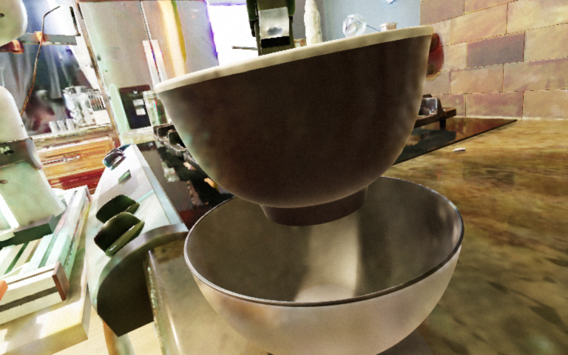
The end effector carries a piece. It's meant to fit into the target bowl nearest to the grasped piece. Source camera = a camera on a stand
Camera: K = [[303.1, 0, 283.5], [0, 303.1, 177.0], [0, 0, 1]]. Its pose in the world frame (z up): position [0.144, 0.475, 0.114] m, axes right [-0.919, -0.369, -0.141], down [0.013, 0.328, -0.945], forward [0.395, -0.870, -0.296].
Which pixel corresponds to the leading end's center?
[314, 200]
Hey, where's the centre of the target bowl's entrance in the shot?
[315, 214]
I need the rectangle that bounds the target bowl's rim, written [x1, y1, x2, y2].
[186, 174, 459, 301]
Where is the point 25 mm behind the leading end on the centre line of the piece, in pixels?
[305, 153]
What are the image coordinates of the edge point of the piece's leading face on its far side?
[311, 183]
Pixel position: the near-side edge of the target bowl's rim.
[325, 301]
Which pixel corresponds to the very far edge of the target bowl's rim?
[310, 176]
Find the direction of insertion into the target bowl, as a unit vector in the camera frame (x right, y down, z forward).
[0.14, 0.94, 0.30]
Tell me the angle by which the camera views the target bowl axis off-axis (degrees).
65°
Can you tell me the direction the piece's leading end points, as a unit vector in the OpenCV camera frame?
[0.19, 0.93, 0.31]
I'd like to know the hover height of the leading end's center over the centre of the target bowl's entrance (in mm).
2.9 mm
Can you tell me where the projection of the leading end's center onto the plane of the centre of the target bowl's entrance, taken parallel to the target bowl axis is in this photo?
[314, 206]
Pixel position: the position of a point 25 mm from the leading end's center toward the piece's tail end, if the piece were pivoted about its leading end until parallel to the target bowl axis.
[308, 152]
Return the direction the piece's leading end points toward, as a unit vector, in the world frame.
[-0.04, -0.04, -1.00]
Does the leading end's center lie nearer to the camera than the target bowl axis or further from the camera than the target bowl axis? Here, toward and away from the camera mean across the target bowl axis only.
further
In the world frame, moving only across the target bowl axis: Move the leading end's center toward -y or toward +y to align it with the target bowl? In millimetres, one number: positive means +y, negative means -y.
9.4
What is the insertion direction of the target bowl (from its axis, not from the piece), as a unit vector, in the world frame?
[0.00, 0.00, -1.00]
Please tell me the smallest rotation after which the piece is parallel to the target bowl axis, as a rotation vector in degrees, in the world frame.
[2, -2, 0]
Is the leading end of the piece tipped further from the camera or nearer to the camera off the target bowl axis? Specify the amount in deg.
further, 1°
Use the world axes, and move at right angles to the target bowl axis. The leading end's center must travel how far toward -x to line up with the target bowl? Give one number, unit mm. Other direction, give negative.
3.0
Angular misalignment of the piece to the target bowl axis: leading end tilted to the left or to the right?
right
